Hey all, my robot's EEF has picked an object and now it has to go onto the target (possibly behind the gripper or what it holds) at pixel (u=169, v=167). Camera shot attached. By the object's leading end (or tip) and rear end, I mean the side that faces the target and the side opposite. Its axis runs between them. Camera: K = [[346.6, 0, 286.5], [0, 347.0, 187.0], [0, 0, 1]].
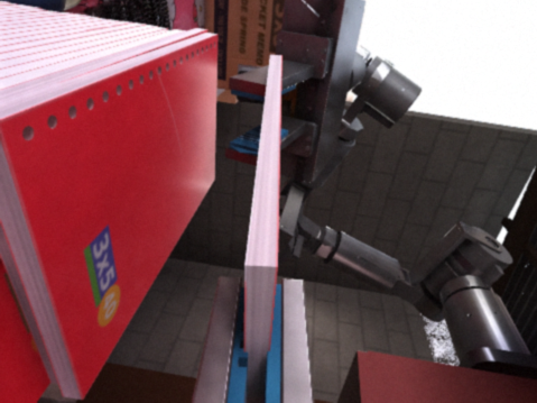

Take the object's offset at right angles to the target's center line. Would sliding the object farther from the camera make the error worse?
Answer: Yes

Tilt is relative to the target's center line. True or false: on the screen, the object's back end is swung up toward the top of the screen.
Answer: True

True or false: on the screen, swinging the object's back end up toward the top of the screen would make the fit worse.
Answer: True

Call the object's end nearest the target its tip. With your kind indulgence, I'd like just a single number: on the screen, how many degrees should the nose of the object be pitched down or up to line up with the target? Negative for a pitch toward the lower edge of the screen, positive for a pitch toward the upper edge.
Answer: +6°

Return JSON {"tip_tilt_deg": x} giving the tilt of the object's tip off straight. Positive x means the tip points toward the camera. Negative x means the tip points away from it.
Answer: {"tip_tilt_deg": 4}

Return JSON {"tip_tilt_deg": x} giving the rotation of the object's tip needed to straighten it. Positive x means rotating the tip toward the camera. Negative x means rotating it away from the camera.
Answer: {"tip_tilt_deg": -4}

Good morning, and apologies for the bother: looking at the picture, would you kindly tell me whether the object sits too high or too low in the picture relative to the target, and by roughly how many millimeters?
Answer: Too low, by 9.5 mm
